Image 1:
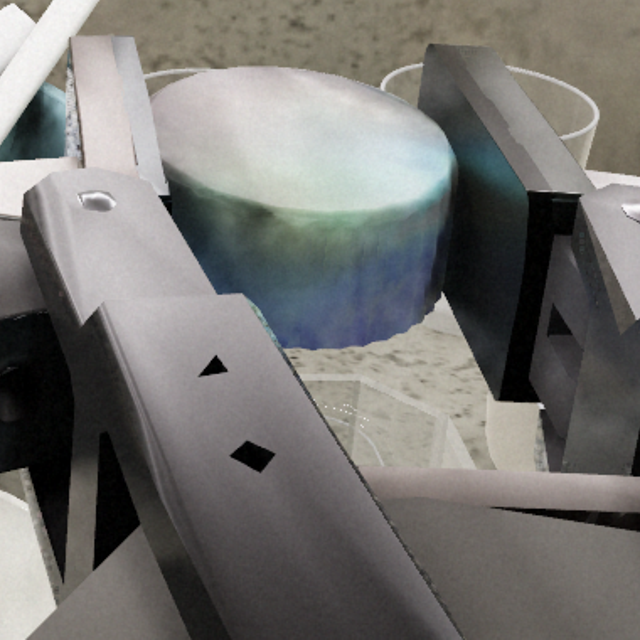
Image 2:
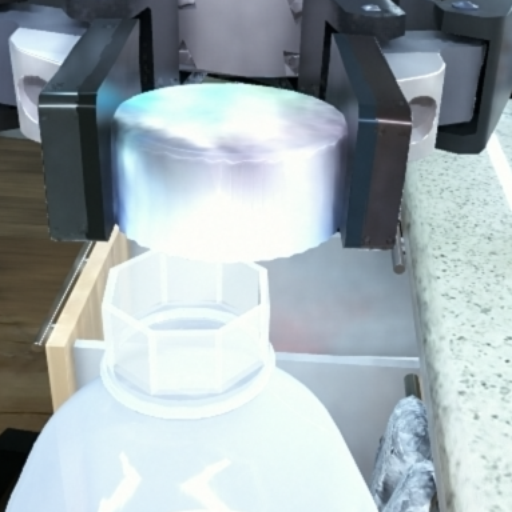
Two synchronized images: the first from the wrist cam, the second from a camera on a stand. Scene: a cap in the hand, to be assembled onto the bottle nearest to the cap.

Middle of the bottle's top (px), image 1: (341, 443)
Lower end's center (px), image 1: (280, 256)
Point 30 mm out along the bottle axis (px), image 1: (371, 192)
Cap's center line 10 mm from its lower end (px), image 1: (290, 176)
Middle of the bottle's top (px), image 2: (188, 287)
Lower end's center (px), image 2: (230, 211)
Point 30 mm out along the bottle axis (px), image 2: (185, 119)
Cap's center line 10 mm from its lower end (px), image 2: (231, 148)
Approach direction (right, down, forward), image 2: [-0.10, 0.85, 0.51]
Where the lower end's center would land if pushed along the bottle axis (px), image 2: (229, 312)
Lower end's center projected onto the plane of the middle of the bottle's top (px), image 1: (266, 404)
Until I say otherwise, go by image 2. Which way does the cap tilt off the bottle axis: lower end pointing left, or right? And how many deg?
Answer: 0°
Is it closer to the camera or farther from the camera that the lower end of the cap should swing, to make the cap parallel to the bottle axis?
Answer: Farther
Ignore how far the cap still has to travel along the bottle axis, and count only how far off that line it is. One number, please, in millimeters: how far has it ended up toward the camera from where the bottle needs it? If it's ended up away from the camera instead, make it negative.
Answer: +7.3 mm
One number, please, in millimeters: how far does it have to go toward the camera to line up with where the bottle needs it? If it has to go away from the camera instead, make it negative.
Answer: -7.3 mm
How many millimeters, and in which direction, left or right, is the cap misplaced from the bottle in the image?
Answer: 6.6 mm, right
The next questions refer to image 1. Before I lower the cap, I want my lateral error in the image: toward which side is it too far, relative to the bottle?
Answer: The left.
